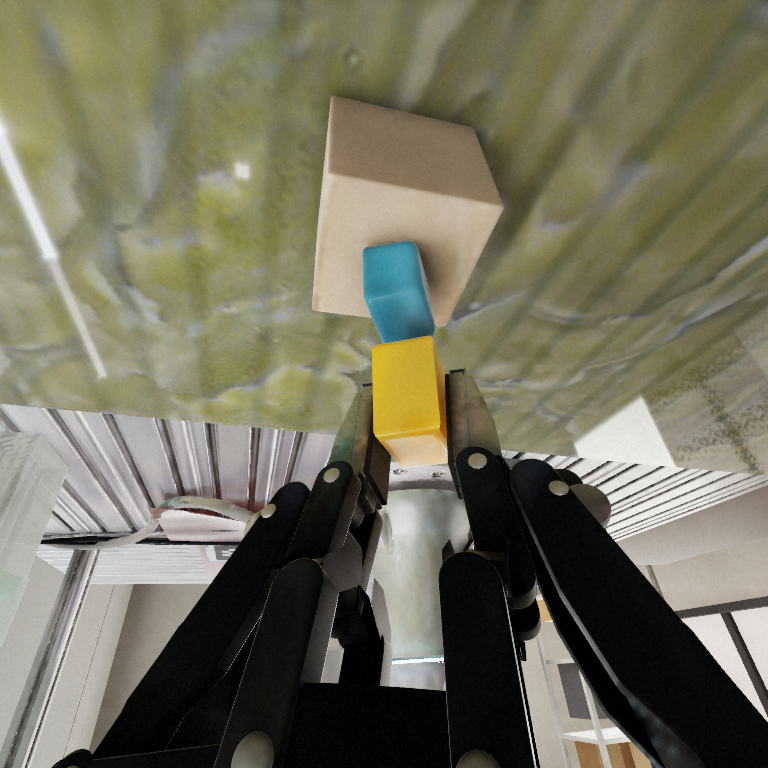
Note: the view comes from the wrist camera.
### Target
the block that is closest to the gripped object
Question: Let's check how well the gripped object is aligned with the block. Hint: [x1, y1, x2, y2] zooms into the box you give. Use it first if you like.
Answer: [250, 200, 540, 490]
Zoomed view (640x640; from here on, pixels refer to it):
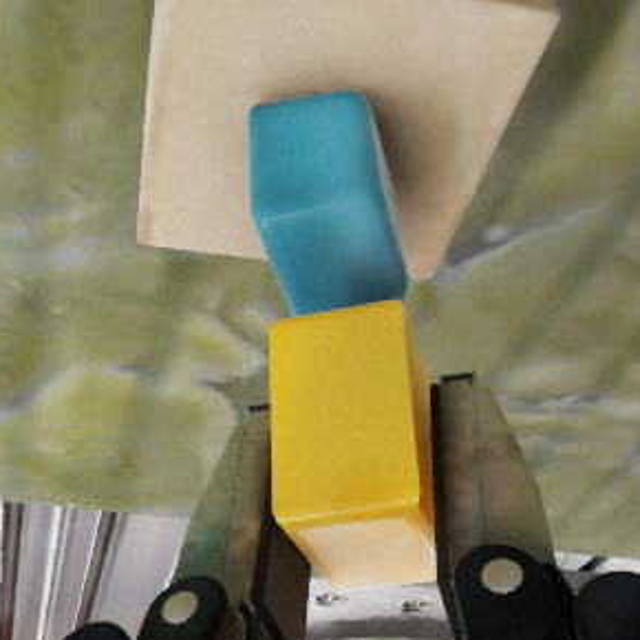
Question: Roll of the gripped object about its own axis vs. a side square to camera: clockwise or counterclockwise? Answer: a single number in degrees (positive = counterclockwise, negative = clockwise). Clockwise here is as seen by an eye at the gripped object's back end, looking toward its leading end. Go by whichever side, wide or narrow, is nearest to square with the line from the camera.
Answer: 11
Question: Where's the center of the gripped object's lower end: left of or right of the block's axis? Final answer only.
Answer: right
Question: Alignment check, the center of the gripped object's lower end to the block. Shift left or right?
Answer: left
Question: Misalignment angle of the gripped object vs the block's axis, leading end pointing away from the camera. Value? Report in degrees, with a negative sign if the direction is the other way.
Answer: -7
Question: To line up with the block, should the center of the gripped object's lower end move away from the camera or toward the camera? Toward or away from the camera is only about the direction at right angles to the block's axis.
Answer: toward
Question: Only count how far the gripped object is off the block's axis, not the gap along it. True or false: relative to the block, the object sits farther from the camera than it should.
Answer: True
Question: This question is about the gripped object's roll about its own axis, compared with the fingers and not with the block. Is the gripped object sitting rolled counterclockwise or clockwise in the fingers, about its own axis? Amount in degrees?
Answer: 0°
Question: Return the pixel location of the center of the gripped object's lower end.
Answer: (357, 361)
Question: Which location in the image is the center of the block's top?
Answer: (338, 277)
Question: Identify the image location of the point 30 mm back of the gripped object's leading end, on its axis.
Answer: (370, 547)
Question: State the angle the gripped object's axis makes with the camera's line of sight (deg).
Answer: 60°
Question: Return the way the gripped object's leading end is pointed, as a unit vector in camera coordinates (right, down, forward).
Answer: [-0.03, -0.89, 0.46]
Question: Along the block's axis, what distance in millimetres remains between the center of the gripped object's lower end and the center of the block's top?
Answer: 13.1 mm
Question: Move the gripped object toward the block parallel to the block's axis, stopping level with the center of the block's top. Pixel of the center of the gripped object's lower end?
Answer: (349, 298)
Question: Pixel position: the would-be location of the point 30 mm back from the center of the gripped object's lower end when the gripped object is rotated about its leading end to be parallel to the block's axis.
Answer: (377, 536)
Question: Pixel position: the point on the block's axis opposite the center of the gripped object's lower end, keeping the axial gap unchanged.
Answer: (345, 341)
